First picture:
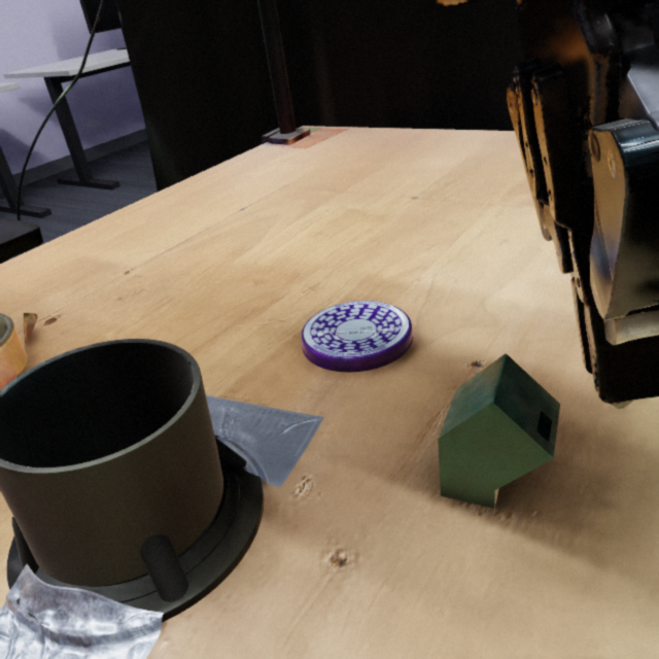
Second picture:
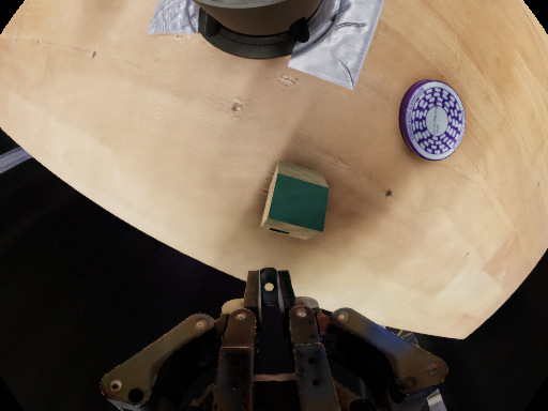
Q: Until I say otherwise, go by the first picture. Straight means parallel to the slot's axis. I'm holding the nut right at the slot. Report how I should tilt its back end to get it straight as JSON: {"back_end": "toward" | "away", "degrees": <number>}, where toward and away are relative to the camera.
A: {"back_end": "toward", "degrees": 12}
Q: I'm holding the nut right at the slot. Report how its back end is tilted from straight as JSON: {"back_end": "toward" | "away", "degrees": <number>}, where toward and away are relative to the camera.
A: {"back_end": "away", "degrees": 12}
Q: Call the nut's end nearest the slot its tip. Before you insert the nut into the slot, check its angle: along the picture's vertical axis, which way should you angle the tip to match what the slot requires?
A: Up
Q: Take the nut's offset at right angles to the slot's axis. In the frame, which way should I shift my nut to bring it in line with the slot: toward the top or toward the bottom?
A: top
